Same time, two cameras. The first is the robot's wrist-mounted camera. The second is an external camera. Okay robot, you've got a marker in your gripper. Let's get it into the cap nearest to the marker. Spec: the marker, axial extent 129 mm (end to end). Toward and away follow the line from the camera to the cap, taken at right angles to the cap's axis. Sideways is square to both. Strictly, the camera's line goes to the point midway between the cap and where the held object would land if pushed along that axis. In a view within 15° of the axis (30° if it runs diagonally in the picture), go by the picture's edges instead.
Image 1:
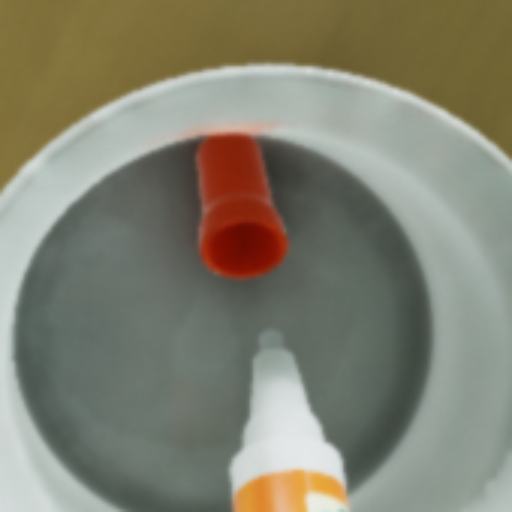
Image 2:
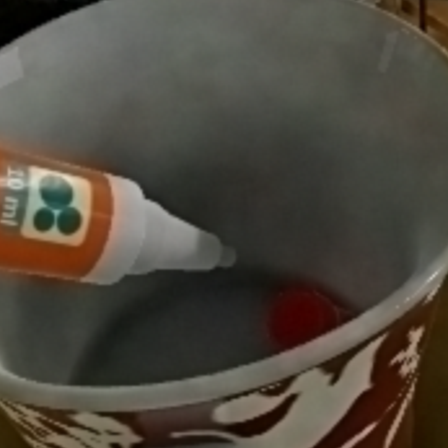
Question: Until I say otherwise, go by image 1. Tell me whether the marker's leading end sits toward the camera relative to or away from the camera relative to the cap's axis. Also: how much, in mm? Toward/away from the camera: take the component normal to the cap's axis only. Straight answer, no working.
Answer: Toward, 8.7 mm
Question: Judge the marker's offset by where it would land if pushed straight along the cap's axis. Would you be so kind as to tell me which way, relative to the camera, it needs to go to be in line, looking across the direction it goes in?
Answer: Away from the camera
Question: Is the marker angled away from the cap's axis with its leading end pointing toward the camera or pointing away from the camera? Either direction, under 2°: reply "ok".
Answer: Toward
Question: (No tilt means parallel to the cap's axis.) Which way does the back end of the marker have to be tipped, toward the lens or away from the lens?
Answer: Toward the lens
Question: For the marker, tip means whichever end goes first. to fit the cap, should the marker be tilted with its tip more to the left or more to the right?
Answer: left
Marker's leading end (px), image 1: [270, 333]
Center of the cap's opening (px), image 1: [244, 248]
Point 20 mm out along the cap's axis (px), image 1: [256, 328]
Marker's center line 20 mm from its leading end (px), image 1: [283, 438]
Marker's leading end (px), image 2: [231, 258]
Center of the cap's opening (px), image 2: [295, 320]
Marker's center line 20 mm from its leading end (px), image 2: [139, 237]
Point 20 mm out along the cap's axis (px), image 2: [234, 301]
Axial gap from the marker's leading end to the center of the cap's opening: 29.6 mm
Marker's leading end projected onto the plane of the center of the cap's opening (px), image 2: [324, 294]
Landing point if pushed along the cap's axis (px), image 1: [250, 211]
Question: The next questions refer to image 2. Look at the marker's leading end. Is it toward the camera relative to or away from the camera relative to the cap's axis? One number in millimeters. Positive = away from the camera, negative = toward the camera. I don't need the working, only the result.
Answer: -4.9
